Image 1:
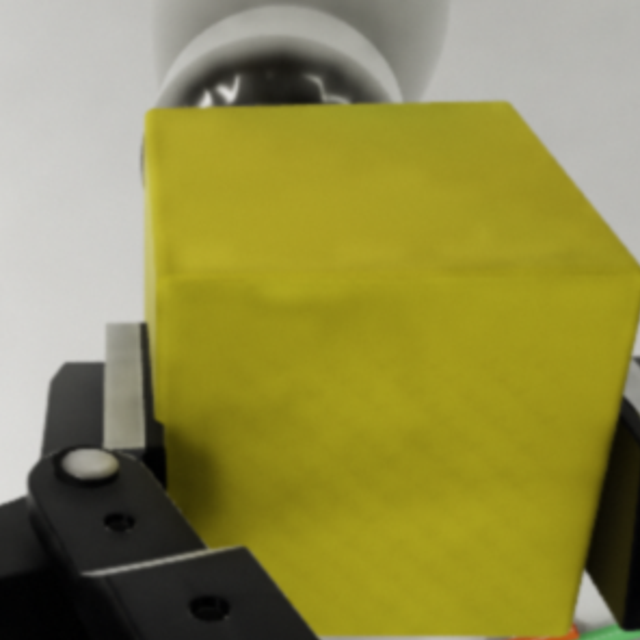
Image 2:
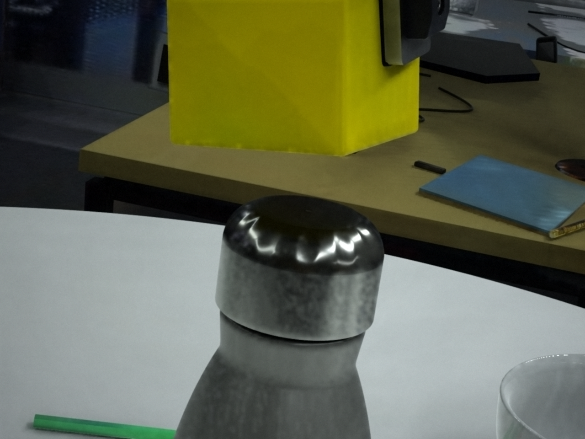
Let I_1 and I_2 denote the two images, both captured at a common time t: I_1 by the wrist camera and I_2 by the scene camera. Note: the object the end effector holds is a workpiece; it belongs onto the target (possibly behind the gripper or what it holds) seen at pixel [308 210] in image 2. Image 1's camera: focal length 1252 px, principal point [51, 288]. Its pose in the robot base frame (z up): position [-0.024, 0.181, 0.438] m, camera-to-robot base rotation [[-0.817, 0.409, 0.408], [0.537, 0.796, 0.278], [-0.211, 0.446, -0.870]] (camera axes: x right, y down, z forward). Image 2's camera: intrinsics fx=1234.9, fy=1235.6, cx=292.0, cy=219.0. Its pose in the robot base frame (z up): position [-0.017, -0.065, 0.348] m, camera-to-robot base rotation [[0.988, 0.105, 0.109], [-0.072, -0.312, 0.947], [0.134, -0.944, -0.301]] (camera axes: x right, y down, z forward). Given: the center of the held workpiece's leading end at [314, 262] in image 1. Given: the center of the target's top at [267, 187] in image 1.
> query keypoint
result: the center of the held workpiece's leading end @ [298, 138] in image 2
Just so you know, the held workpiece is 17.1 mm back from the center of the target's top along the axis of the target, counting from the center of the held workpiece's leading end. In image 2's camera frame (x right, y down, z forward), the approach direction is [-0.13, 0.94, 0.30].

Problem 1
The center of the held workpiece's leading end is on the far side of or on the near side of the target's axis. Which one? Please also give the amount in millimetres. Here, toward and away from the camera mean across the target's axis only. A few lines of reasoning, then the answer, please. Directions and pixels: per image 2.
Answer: Image 2: leading end at [298, 138], target at [308, 210]
Image 1: leading end at [314, 262], target at [267, 187]
Let g be the gap along the axis, d the offset away from image 2's camera, and s the offset to the right in image 2
s ≈ -5.4 mm
In image 2 it looks 18.4 mm out along the axis: 0.96 g + 0.29 d = 18.4
In image 1 it looks 9.6 mm out along the axis: 0.38 g + 0.8 d + 0.47 s = 9.6
Solving: g = 17.0 mm, d = 7.1 mm
=> far side, 7.1 mm

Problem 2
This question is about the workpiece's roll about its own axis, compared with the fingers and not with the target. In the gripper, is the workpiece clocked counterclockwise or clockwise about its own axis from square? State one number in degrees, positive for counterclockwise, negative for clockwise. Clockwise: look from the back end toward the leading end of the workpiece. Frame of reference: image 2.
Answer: 0

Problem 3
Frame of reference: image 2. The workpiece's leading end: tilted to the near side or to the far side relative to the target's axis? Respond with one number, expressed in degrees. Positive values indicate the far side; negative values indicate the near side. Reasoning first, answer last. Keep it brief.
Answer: Leading end at [298, 138]
30 mm back along its center line: [297, 23]
If it were straight, that would be at [313, 25]
The difference has a component of 1.7 px to the far side
At about 0.59 px/mm, that's 1.7 / 0.59 = 2.9 mm
Its back end leans asin(2.9 / 30) = 6° that way, so its leading end points to the near side
=> -6

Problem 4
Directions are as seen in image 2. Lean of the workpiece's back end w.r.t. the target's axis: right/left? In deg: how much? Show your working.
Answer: Leading end at [298, 138]
30 mm back along its center line: [297, 23]
If it were straight, that would be at [313, 25]
The difference has a component of 16.6 px left
At about 3.89 px/mm, that's 16.6 / 3.89 = 4.3 mm
Its back end leans asin(4.3 / 30) = 8° that way, so its leading end points right
=> left, 8°

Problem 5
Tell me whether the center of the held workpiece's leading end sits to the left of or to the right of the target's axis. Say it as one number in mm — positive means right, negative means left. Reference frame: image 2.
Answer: -5.4

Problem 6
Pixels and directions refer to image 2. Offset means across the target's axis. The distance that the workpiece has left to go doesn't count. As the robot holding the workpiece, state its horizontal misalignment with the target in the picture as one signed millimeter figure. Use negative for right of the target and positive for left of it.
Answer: +5.4 mm
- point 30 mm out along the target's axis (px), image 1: [254, 271]
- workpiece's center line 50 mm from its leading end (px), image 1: [380, 472]
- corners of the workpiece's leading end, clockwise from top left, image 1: [143, 104], [511, 97], [467, 403], [143, 405]
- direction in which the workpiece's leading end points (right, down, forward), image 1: [0.04, -0.48, 0.88]
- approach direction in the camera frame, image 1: [0.21, -0.45, 0.87]
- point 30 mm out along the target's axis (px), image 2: [324, 99]
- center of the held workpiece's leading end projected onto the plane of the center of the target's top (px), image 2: [289, 200]
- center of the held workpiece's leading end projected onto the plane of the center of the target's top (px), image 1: [317, 215]

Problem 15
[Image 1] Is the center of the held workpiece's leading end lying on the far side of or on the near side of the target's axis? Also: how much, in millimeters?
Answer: far side, 3.9 mm

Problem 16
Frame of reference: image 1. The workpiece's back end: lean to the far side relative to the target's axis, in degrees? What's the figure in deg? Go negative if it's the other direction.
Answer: 1

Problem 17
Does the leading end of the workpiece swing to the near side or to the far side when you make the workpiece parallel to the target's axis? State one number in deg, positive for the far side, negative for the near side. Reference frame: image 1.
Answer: 1
